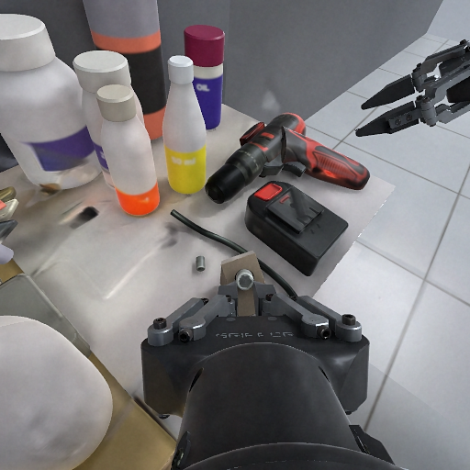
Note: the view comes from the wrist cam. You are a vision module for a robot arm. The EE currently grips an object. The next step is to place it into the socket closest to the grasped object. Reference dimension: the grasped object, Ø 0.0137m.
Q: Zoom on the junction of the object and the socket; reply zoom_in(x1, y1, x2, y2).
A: zoom_in(190, 220, 290, 320)
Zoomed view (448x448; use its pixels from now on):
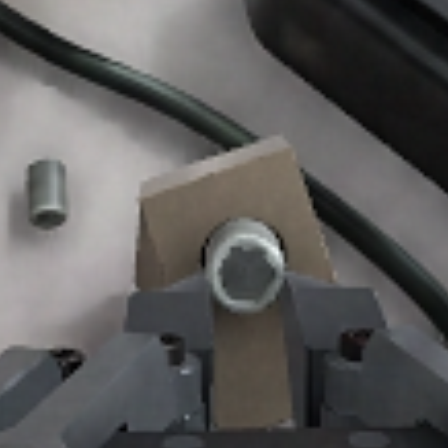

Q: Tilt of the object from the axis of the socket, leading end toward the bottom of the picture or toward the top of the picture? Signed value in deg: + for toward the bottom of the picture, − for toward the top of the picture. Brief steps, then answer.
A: Leading end at (243, 254)
10 mm back along its center line: (244, 265)
If it were straight, that would be at (245, 264)
The difference has a component of 1.7 px toward the bottom of the picture
At about 5.57 px/mm, that's 1.7 / 5.57 = 0.3 mm
Its tail end leans asin(0.3 / 10) = 2° that way, so its leading end points toward the top of the picture
Answer: -2

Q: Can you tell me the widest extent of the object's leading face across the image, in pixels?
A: 74 px

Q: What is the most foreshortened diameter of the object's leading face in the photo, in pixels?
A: 73 px

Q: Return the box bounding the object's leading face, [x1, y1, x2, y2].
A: [206, 218, 280, 291]

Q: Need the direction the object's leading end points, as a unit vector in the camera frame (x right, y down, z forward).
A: [0.01, -0.06, 1.00]

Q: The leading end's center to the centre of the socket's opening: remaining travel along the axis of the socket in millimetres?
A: Unclear from nearly end-on: roughly 0 to 13 mm. A side view would help.

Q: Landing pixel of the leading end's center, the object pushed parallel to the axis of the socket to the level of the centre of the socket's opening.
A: (242, 253)
